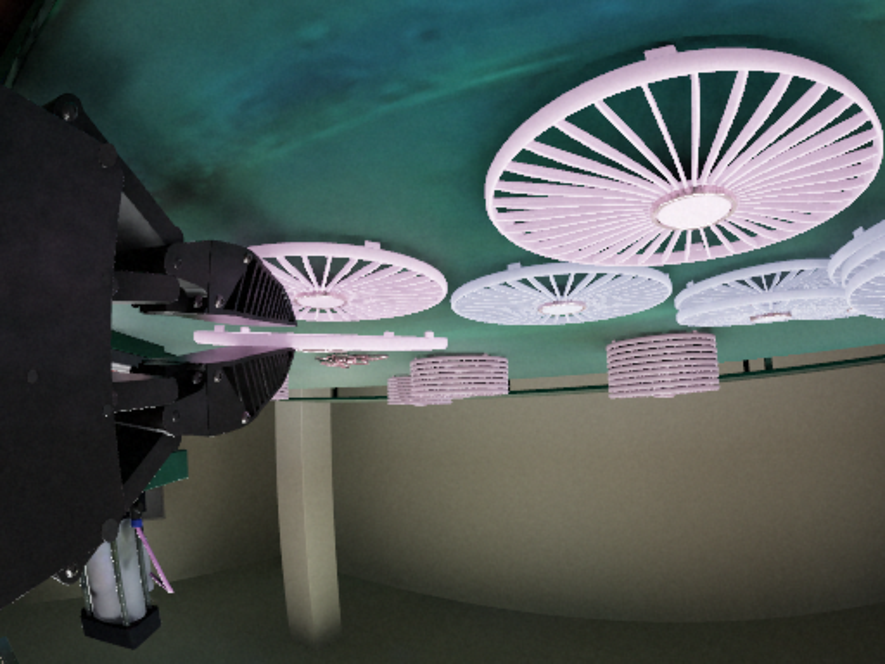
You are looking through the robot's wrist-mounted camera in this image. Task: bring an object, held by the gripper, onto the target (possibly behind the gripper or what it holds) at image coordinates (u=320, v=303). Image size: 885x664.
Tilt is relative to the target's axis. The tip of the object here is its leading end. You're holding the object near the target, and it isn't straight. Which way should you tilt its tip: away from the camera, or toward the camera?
away

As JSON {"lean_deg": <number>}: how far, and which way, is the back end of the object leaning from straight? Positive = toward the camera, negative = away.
{"lean_deg": -10}

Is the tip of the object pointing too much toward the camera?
Yes
